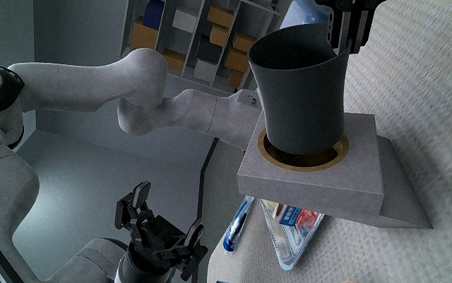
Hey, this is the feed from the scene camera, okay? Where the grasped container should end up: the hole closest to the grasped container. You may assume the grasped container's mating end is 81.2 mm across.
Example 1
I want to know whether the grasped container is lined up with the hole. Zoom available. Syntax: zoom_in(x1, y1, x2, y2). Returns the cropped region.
zoom_in(200, 0, 440, 240)
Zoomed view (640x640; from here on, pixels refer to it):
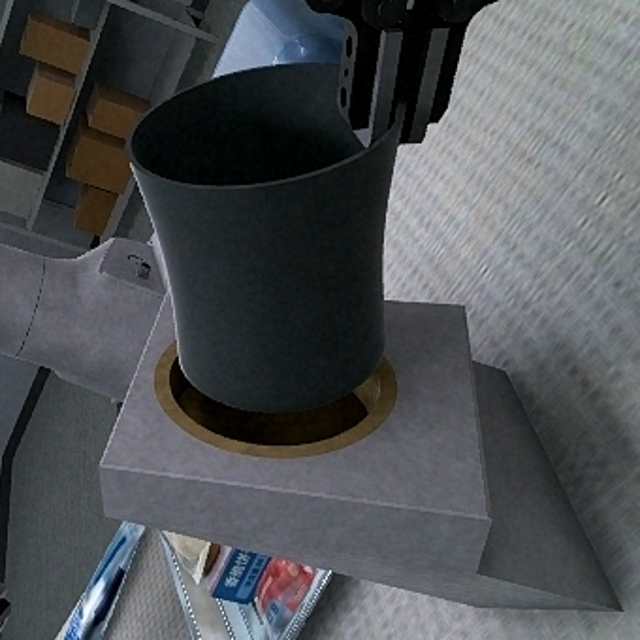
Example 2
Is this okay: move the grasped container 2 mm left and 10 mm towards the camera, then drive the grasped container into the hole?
No. Tilt the grasped container's tail end 6 degrees right and 4 degrees away from the camera, pivoting on its leading end. Then make that move, and slide it straight in.
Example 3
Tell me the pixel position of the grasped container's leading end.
(278, 345)
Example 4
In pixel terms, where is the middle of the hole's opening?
(271, 376)
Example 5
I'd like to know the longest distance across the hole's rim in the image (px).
211
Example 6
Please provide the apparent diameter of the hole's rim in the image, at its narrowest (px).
126
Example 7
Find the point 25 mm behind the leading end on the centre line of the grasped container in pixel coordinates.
(274, 295)
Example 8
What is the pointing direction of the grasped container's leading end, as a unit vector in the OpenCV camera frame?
[0.23, 0.74, 0.63]
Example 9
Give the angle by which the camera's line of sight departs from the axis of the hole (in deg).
52
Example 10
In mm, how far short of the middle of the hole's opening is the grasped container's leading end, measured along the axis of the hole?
8 mm
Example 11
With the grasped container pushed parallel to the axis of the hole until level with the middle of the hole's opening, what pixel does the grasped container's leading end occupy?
(278, 361)
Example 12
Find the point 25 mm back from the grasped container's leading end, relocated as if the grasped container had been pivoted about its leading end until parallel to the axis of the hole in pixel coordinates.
(282, 293)
